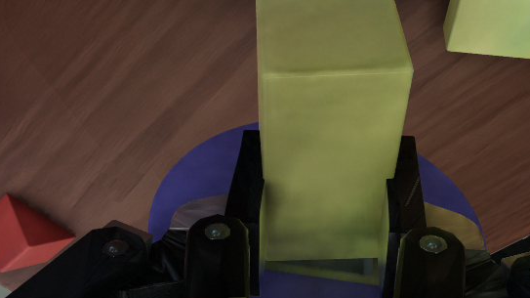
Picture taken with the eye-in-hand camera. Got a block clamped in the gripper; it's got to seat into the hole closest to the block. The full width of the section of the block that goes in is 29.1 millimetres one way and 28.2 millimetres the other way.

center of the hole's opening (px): (316, 223)
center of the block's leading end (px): (316, 214)
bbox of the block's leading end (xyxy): [259, 170, 380, 263]
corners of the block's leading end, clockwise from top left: (259, 174), (363, 170), (380, 259), (264, 263)
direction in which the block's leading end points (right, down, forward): [0.05, 0.66, 0.75]
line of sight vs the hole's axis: 43 degrees
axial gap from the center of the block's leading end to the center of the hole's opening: 3.4 mm
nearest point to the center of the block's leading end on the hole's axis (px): (318, 214)
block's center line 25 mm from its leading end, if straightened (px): (330, 141)
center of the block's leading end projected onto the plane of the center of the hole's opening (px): (315, 223)
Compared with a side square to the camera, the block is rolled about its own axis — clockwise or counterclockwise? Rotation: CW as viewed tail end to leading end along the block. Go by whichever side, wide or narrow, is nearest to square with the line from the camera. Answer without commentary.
counterclockwise
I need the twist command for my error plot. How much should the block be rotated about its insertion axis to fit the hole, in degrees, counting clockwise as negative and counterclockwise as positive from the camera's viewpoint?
-9°
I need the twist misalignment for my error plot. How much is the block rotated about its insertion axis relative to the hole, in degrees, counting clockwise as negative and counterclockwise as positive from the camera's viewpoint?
9°
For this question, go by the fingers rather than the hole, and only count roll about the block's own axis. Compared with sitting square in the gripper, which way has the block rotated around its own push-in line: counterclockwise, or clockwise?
It has rotated counterclockwise, by 8 degrees.
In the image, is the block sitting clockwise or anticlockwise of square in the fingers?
anticlockwise
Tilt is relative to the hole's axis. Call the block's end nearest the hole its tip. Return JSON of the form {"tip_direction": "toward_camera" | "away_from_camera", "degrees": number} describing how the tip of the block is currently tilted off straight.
{"tip_direction": "away_from_camera", "degrees": 6}
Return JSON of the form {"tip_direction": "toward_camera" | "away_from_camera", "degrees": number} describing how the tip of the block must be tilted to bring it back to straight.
{"tip_direction": "toward_camera", "degrees": 6}
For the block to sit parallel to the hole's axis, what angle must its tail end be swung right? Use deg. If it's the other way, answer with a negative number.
4
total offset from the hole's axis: 0.4 mm
